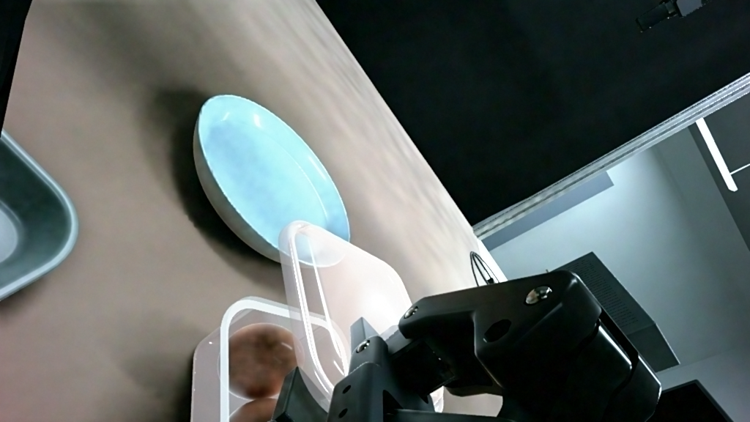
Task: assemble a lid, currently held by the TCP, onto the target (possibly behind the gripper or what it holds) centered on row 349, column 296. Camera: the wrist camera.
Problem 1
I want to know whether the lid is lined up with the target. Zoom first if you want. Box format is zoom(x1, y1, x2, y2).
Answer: zoom(190, 152, 460, 422)
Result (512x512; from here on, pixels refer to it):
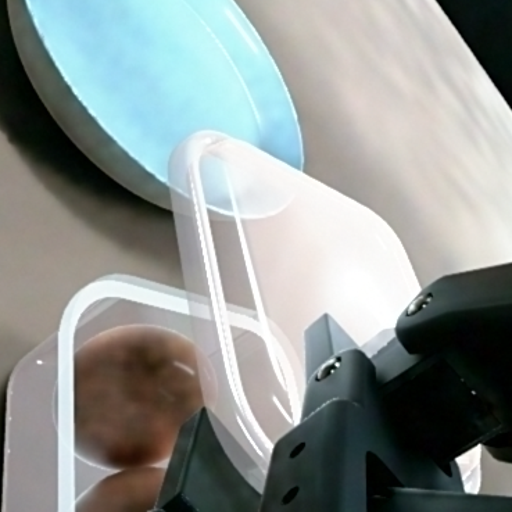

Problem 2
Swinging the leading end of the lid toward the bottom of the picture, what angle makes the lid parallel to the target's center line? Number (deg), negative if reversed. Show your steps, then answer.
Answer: Leading end at (324,318)
10 mm back along its center line: (352,299)
If it were straight, that would be at (353,303)
The difference has a component of 3.7 px toward the top of the picture
At about 3.77 px/mm, that's 3.7 / 3.77 = 1.0 mm
Its rear end leans asin(1.0 / 10) = 6° that way, so its leading end points toward the bottom of the picture
=> -6

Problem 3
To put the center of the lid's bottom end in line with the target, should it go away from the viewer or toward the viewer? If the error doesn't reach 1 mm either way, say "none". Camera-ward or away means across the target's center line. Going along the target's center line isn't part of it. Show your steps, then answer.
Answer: Leading end at (324,318), target at (202,374)
Gap along the axis ≈ 39.8 mm
Pushed straight on, it lands at (219,374)
Its miss has a component of 15.6 px away from the viewer
Scale that way ≈ 2.25 px/mm
Offset = 15.6 / 2.25 = 6.9 mm
=> toward

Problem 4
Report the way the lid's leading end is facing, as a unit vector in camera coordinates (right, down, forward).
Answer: [-0.75, 0.59, 0.29]

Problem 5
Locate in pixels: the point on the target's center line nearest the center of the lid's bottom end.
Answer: (310,317)
